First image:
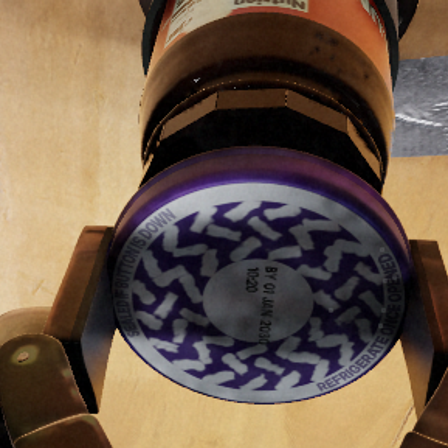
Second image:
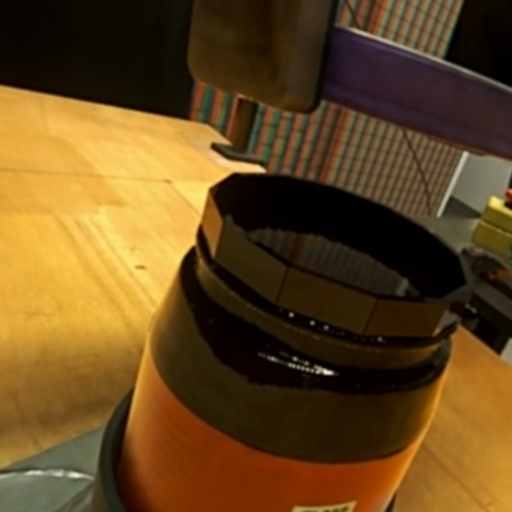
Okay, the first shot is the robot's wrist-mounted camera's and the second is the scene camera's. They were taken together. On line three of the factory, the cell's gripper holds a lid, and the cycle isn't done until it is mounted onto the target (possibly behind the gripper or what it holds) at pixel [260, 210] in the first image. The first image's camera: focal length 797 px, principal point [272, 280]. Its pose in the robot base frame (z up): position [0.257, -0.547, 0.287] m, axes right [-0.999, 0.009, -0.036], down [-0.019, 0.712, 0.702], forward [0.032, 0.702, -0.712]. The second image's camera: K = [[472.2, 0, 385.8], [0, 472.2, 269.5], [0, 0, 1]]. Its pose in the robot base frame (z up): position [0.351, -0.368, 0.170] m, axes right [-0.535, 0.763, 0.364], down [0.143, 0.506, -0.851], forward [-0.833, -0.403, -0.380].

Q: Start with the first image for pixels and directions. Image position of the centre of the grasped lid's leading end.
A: [259, 276]
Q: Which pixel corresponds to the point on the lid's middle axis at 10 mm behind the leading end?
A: [257, 306]
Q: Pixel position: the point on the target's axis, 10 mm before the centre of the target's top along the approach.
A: [258, 237]
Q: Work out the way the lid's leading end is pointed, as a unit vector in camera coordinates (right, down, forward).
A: [0.03, -0.65, 0.76]
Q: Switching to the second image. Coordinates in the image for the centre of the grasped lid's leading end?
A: [387, 111]
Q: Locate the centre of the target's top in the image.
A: [350, 227]
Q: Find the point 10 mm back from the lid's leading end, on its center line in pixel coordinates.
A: [402, 61]
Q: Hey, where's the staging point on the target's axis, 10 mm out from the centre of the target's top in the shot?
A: [366, 185]
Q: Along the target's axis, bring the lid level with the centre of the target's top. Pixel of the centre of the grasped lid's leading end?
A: [346, 222]
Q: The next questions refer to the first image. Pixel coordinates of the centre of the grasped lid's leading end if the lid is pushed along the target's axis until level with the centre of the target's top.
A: [264, 203]
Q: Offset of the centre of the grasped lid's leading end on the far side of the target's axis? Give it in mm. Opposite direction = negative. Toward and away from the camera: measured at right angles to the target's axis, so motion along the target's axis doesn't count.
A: -2
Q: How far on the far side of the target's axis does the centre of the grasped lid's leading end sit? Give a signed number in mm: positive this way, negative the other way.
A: -2
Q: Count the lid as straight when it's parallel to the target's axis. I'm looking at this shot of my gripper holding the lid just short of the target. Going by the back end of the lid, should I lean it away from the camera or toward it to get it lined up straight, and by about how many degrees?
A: Away from the camera, 4°
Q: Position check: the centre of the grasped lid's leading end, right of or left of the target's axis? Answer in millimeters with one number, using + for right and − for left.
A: 1
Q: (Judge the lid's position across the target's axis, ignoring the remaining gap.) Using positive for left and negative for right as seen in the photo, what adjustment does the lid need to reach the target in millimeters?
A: +1 mm
